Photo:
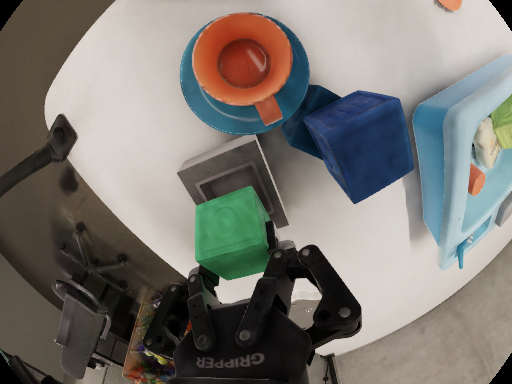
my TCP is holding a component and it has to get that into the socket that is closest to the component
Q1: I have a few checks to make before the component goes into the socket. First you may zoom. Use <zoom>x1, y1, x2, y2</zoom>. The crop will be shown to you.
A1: <zoom>160, 120, 310, 270</zoom>
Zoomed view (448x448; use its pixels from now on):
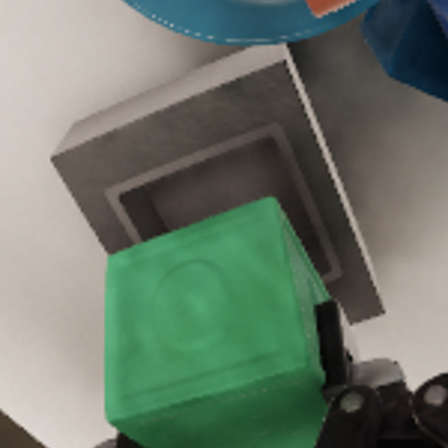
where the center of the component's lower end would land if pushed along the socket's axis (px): [226, 237]
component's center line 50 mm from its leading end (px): [242, 423]
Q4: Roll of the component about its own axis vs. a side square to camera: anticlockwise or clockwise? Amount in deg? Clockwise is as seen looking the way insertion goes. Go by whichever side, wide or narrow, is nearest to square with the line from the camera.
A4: anticlockwise, 20.1°
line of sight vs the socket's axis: 32.1°
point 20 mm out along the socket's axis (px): [225, 269]
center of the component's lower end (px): [223, 275]
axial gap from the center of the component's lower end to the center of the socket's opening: 22.1 mm
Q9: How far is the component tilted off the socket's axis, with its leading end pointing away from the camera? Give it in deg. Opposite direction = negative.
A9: -15.9
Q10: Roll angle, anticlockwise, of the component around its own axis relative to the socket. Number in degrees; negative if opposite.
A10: 0.1
